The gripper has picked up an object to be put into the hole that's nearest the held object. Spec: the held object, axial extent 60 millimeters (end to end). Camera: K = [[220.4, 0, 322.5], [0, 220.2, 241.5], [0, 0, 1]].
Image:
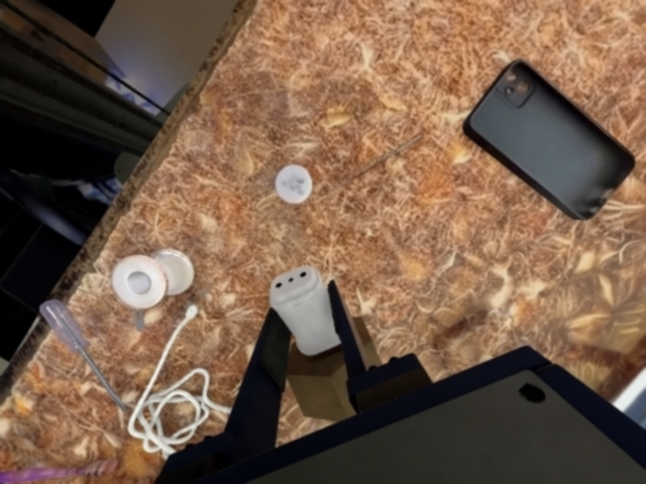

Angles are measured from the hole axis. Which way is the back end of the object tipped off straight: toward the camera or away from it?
The back end is tipped toward the camera.
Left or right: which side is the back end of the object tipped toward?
Left
